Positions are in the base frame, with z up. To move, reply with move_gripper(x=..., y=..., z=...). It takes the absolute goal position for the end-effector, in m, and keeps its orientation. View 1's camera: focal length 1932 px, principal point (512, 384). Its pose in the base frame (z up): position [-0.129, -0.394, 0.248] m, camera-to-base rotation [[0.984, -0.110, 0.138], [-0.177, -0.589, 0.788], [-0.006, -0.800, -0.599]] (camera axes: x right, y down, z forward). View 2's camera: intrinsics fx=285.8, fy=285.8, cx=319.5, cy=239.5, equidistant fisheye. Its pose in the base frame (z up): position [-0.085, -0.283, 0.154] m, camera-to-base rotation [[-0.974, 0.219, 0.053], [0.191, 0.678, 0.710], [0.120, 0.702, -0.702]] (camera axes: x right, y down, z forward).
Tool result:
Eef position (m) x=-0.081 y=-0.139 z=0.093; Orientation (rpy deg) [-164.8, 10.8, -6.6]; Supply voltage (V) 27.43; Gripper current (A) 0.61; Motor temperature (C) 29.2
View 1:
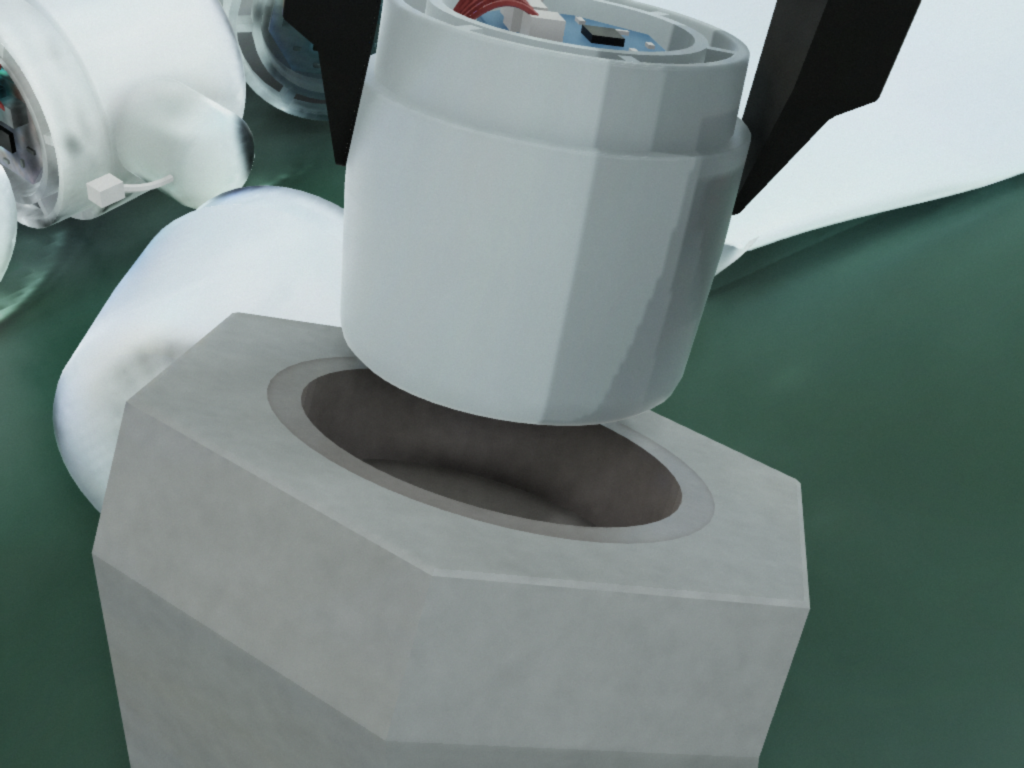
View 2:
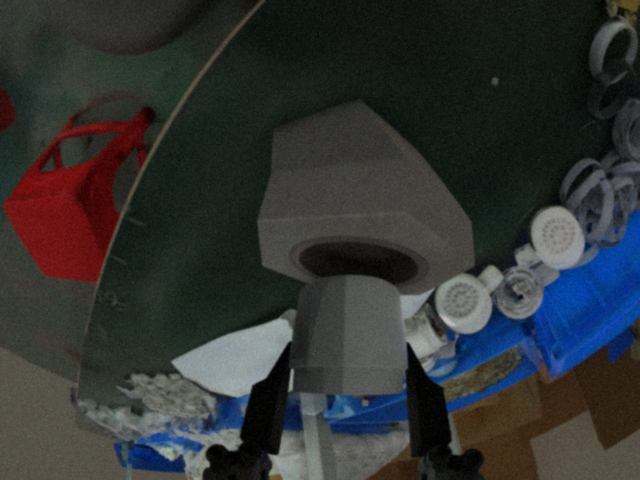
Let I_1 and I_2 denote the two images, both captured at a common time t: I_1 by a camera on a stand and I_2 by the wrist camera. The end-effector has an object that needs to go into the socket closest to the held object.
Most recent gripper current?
0.61 A
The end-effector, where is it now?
x=-0.081 y=-0.139 z=0.093
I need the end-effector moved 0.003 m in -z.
move_gripper(x=-0.081, y=-0.139, z=0.090)
